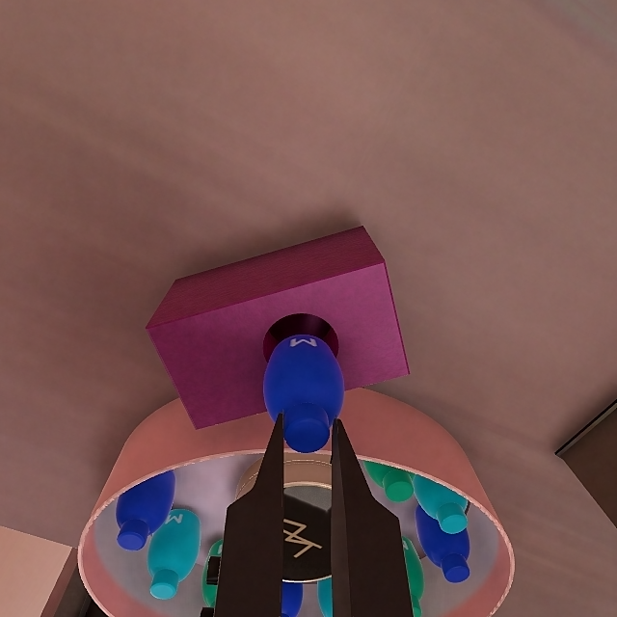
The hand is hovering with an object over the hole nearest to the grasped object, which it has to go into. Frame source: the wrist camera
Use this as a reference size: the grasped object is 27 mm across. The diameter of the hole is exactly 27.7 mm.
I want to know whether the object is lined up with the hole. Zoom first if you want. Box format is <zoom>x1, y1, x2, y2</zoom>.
<zoom>180, 270, 390, 480</zoom>
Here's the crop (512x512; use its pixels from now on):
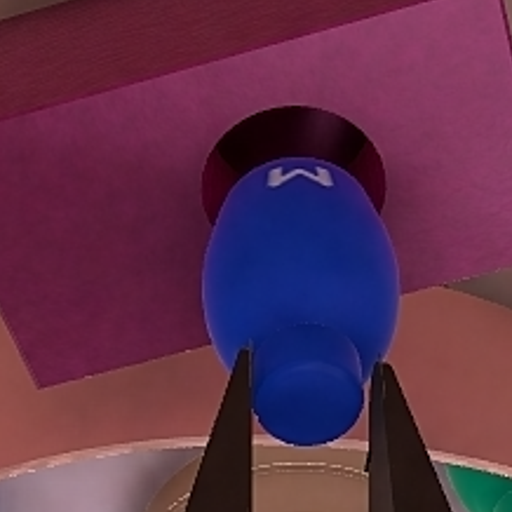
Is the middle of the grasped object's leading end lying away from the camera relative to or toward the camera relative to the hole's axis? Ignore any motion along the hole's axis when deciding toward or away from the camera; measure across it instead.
Away
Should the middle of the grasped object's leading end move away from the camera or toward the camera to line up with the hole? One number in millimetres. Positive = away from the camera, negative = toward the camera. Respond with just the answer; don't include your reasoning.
-5
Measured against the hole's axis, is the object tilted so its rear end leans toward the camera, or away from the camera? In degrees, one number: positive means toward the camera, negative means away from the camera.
-1
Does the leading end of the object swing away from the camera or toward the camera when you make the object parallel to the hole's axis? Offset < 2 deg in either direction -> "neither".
neither
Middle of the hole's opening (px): [294, 189]
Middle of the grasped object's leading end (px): [296, 221]
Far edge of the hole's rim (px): [298, 267]
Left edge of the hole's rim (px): [201, 195]
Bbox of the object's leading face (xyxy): [219, 152, 373, 285]
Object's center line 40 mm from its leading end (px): [308, 400]
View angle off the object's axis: 32 deg
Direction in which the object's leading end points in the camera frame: [-0.05, -0.42, 0.90]
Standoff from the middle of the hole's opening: 1 mm
